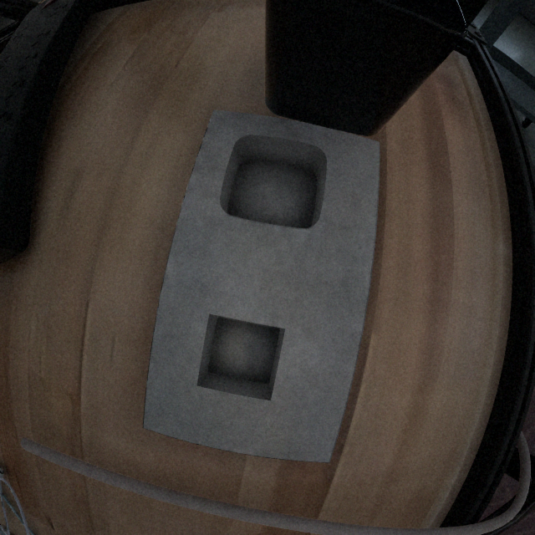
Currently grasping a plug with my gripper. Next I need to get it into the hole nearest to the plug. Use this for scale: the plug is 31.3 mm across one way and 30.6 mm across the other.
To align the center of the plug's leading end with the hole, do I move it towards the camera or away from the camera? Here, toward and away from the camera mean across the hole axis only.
Towards
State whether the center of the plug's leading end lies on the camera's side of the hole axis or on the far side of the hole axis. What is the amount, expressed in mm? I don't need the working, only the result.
Far side, 17.1 mm
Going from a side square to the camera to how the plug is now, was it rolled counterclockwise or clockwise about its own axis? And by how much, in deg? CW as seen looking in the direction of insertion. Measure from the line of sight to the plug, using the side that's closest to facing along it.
Counterclockwise, 9°
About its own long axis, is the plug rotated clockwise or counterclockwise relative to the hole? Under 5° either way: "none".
none
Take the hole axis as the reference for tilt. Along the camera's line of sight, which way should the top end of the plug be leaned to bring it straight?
Away from the camera
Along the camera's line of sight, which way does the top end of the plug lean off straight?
Toward the camera
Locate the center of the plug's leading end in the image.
(328, 82)
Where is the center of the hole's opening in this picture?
(275, 177)
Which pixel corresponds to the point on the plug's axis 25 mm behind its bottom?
(354, 13)
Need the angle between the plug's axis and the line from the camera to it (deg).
41°
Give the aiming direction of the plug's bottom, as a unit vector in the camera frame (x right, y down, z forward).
[-0.01, -0.02, 1.00]
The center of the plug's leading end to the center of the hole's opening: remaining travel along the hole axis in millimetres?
30.4 mm
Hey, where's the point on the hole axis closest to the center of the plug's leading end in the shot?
(282, 119)
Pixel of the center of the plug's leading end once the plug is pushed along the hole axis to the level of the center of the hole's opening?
(310, 143)
